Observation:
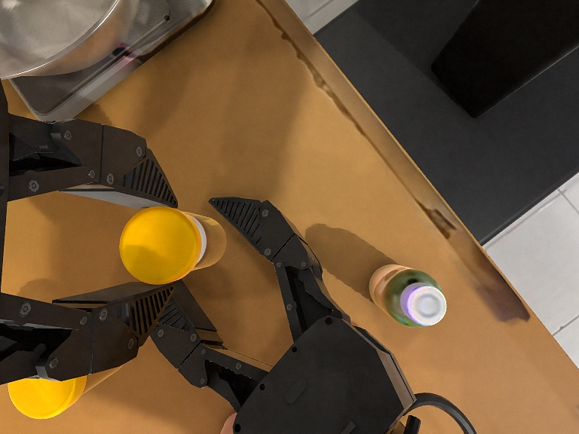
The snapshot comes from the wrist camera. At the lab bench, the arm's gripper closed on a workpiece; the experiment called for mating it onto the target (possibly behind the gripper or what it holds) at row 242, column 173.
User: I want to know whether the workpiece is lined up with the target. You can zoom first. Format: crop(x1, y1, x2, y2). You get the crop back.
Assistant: crop(90, 220, 200, 330)
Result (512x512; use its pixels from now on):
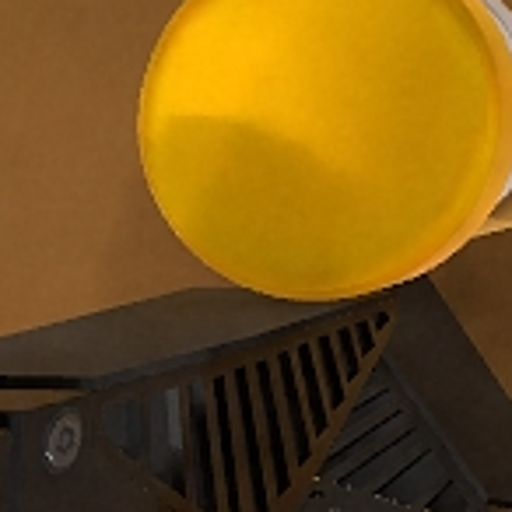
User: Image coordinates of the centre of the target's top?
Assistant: (388, 102)
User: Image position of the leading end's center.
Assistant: (351, 116)
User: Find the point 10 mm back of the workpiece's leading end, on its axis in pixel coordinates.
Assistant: (321, 115)
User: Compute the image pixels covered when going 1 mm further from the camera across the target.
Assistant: 7.1
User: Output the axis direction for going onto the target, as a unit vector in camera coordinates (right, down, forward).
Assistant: [0.04, 0.07, 1.00]
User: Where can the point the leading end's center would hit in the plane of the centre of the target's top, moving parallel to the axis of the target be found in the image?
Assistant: (391, 115)
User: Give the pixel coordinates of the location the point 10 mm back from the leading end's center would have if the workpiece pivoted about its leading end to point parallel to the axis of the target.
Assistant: (318, 117)
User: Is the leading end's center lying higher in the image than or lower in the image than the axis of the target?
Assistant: lower
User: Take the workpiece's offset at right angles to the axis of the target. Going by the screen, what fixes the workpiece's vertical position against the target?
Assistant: Bring it higher
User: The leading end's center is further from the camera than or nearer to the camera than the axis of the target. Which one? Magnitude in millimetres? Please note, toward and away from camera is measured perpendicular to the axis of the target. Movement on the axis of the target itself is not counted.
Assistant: 0 mm
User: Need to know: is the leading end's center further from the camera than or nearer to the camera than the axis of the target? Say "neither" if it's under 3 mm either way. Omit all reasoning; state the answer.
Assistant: neither
